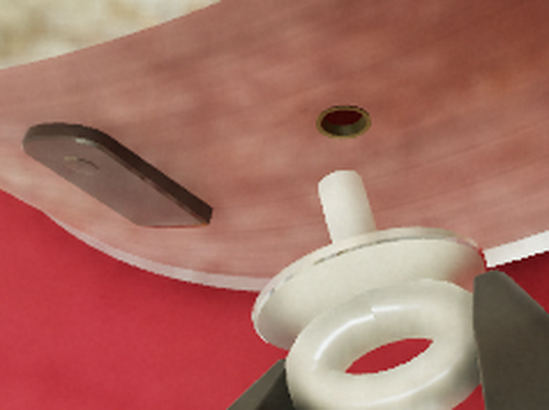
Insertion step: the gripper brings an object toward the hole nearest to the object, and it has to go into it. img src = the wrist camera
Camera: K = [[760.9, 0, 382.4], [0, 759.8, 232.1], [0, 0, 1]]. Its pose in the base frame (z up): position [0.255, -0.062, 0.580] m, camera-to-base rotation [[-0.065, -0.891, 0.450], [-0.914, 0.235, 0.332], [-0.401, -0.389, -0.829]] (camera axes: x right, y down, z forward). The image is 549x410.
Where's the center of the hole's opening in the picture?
(343, 124)

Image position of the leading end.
(339, 183)

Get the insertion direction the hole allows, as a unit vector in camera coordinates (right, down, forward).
[-0.07, -0.89, 0.45]

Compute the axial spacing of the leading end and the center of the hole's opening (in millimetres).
14

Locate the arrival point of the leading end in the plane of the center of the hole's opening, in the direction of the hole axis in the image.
(335, 89)

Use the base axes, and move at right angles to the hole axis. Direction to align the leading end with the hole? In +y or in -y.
+y

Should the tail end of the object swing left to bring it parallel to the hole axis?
yes

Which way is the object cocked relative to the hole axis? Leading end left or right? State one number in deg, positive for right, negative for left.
-11

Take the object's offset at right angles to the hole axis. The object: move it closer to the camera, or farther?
Farther

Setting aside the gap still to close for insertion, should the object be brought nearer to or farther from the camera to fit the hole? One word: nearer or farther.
farther

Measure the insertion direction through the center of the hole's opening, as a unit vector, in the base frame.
[1.00, 0.00, 0.00]

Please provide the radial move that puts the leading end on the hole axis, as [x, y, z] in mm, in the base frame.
[0.0, 2.5, -7.7]

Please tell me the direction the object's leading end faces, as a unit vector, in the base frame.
[0.98, 0.20, 0.03]

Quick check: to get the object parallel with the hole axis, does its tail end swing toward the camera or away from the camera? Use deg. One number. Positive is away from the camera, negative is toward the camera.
4

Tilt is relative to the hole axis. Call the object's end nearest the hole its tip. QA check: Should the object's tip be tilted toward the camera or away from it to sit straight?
The tip should be tilted 4° toward the camera.
